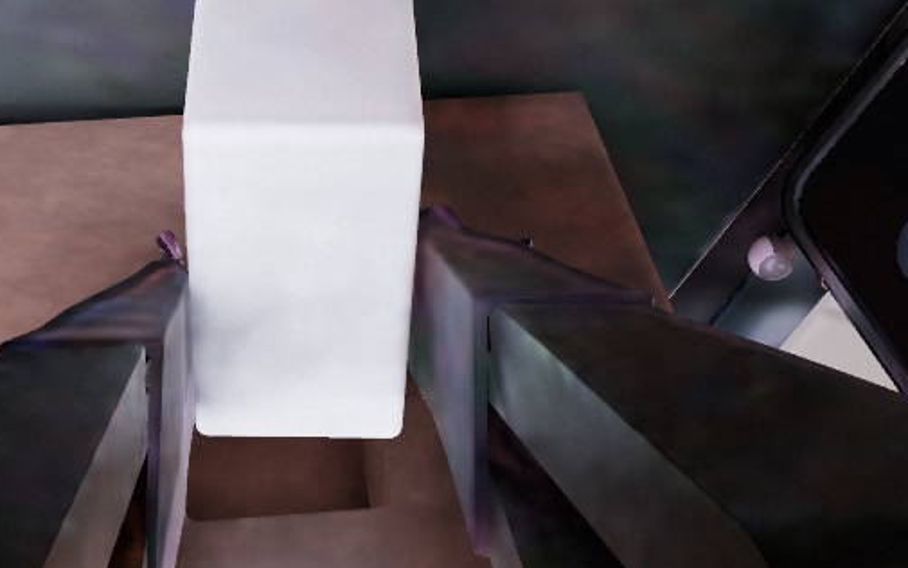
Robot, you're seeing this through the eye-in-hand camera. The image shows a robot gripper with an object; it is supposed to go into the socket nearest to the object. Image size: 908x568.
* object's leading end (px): (299, 332)
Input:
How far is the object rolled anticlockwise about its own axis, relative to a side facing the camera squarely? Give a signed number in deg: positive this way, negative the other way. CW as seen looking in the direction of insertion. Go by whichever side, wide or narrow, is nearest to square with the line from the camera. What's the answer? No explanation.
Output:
0
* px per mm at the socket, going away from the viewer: 7.0
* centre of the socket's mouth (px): (275, 402)
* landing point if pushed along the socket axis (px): (298, 400)
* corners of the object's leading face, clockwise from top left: (210, 235), (390, 237), (402, 443), (195, 440)
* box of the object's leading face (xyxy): [195, 235, 402, 443]
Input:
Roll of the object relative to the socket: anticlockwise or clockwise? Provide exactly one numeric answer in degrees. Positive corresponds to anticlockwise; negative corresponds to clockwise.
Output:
-6
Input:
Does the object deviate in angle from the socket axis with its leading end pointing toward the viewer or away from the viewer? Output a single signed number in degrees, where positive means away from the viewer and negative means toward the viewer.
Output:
0
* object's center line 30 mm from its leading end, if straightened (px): (301, 89)
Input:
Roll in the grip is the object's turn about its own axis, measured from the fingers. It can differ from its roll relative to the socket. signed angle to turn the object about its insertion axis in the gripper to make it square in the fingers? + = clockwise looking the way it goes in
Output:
-4°
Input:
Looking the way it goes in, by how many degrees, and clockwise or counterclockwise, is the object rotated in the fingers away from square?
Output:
It's rotated 4° clockwise away from square.
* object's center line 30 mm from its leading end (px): (303, 90)
